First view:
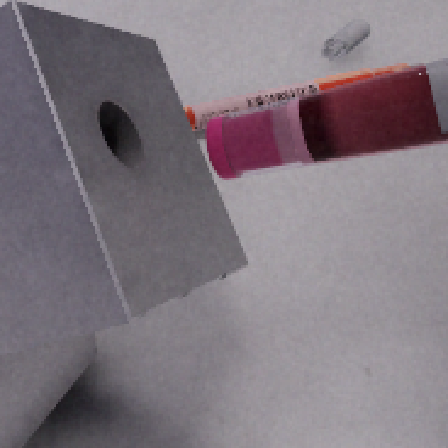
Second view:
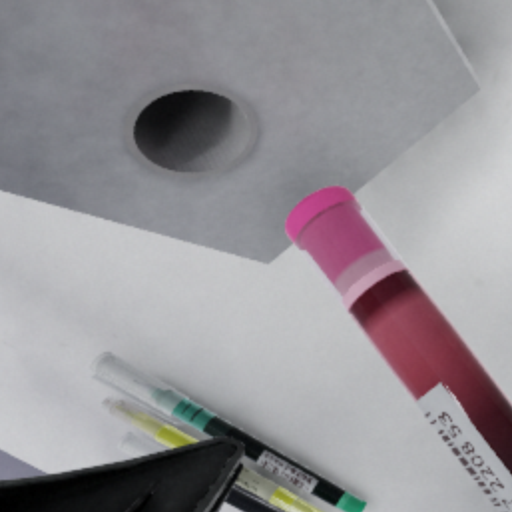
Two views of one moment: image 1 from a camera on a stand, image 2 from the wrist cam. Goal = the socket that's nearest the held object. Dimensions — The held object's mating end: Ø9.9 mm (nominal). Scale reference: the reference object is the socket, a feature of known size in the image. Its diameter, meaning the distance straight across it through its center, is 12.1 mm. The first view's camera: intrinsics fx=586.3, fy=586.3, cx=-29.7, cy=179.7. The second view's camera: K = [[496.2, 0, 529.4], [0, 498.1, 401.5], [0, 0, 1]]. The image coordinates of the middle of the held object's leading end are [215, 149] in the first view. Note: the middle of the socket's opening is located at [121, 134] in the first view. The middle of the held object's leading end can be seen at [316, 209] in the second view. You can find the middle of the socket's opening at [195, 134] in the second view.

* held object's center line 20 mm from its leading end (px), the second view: [414, 336]
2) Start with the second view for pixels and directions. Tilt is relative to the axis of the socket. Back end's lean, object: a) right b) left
a
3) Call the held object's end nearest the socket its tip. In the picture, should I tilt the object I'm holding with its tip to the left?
No
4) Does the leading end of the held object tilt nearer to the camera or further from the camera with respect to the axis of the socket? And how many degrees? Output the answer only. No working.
nearer, 8.4°
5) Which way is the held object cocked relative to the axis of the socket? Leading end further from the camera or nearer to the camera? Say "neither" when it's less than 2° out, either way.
nearer
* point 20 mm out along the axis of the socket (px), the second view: [277, 279]
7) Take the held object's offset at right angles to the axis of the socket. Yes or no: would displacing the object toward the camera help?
Yes
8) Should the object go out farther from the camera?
No
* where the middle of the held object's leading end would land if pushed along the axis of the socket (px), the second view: [274, 137]
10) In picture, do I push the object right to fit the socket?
No
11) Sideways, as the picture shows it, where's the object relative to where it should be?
Too far right
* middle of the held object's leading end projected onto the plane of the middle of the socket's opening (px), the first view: [152, 176]
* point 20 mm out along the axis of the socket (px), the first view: [239, 75]
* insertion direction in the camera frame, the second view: [-0.51, -0.86, 0.07]
